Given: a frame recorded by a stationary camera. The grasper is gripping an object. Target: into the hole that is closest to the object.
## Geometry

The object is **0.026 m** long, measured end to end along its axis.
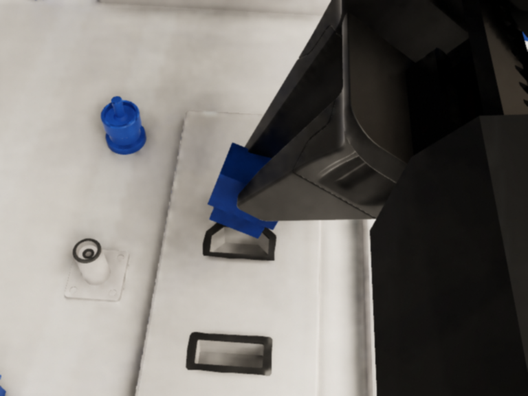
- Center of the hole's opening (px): [240, 240]
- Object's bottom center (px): [237, 219]
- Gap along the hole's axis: 6.1 mm
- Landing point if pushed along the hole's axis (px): [237, 229]
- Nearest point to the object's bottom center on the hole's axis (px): [239, 230]
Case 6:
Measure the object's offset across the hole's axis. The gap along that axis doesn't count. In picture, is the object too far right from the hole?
No
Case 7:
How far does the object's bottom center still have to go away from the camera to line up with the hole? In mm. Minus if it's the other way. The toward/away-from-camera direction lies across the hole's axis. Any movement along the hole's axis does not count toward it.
-4.1
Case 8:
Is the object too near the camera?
No
